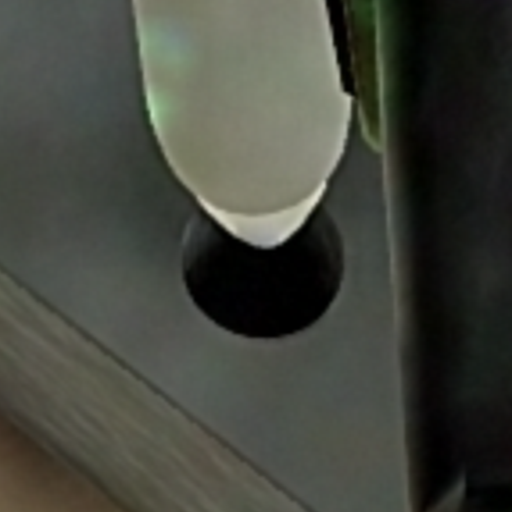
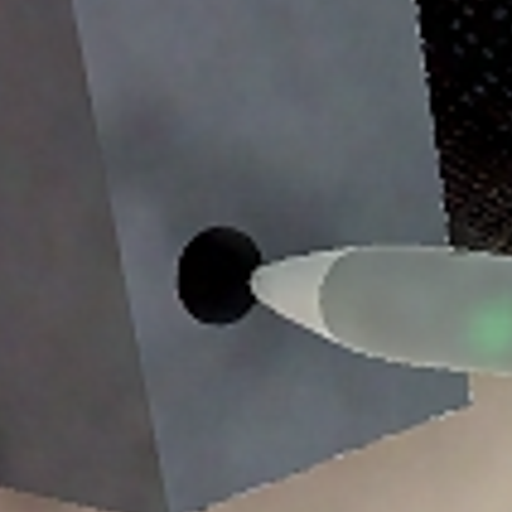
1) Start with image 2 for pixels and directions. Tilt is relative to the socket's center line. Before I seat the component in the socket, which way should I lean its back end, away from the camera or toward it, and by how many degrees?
Away from the camera, by 5 degrees.

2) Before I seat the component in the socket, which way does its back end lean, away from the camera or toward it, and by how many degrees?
Toward the camera, by 5 degrees.
